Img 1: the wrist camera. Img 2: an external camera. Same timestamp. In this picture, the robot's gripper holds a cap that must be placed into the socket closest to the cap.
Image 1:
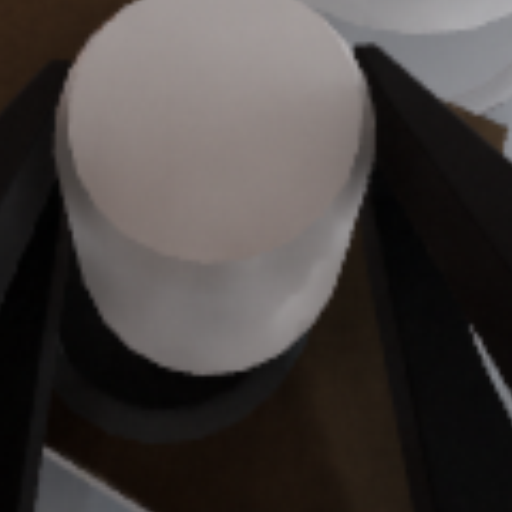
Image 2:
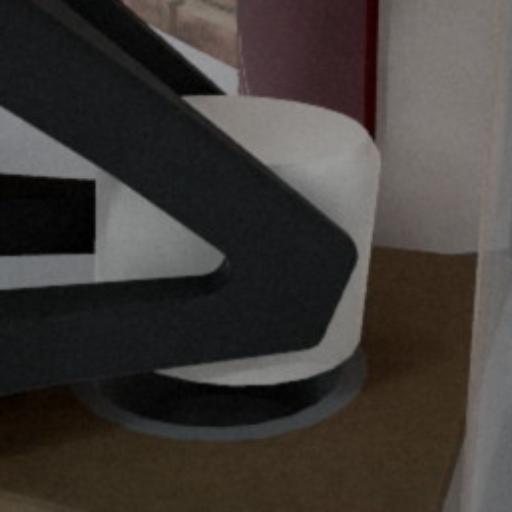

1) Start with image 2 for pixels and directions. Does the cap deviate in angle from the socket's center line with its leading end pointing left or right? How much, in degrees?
4° left
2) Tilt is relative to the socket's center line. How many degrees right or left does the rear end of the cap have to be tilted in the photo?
4° left.
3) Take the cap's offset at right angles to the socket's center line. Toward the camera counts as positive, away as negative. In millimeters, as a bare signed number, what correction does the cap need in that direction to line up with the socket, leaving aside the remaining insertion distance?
-5.5
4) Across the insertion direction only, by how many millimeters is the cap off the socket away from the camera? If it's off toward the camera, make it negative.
-5.5 mm
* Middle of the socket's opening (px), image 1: (170,246)
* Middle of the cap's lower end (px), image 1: (211,212)
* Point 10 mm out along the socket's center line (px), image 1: (169,223)
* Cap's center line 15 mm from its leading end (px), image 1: (212,162)
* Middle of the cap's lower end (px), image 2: (226,320)
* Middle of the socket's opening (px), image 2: (215,360)
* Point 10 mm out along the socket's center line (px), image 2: (213,301)
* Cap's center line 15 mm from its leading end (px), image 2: (231,223)
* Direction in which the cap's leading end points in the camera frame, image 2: [-0.03, 0.93, 0.37]
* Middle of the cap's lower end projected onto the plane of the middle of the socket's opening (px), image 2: (228,378)
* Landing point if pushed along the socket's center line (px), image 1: (210,234)
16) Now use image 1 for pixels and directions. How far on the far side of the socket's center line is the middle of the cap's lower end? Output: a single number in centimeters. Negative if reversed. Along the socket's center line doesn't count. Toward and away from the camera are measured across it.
0.16
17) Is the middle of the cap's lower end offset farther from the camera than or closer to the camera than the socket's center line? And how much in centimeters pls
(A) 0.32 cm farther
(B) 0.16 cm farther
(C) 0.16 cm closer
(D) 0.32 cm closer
B
